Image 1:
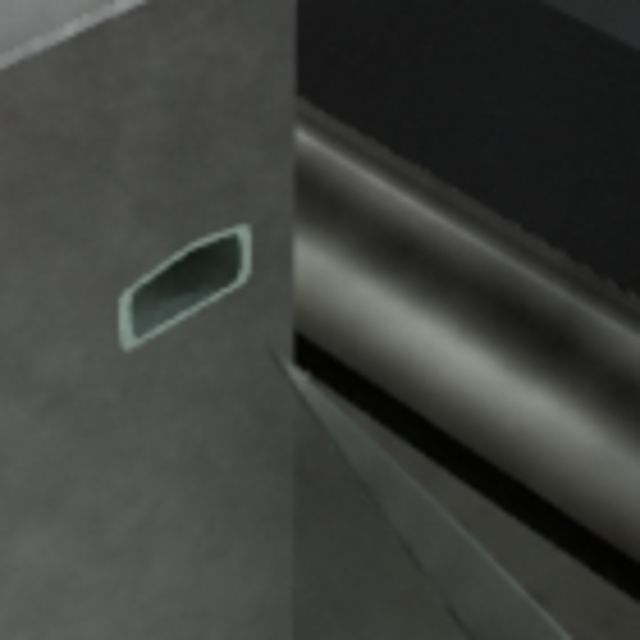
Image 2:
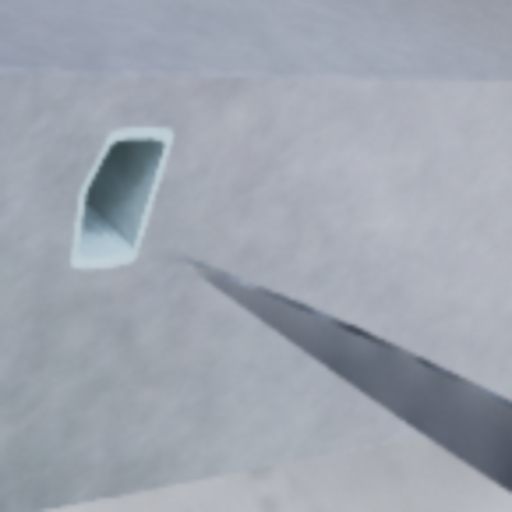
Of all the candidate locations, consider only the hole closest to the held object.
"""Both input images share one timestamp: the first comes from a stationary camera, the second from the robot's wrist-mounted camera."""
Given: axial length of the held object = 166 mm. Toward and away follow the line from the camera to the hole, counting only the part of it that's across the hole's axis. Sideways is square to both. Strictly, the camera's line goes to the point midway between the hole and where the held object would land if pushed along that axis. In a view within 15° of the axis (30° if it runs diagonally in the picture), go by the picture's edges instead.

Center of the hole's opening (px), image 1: (186, 281)
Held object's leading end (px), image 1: (266, 346)
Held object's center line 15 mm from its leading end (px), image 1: (428, 531)
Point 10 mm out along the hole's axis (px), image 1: (294, 361)
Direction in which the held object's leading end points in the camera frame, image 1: [-0.65, -0.68, 0.34]
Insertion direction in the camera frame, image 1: [-0.69, -0.44, 0.57]
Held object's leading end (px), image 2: (179, 256)
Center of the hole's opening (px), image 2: (116, 198)
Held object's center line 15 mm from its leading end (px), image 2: (368, 362)
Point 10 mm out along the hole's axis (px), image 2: (196, 273)
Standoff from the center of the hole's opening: 7.6 mm
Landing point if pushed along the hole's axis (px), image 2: (120, 200)
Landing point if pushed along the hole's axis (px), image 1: (184, 286)
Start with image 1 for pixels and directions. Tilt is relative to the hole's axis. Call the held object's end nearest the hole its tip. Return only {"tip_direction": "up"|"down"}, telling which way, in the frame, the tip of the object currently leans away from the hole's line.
{"tip_direction": "up"}
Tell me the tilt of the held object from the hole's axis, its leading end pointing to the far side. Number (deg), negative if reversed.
-16
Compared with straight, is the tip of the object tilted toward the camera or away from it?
The tip is tilted 16° toward the camera.
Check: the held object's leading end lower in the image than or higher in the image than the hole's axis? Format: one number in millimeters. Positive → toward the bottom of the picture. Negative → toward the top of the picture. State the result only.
0.3
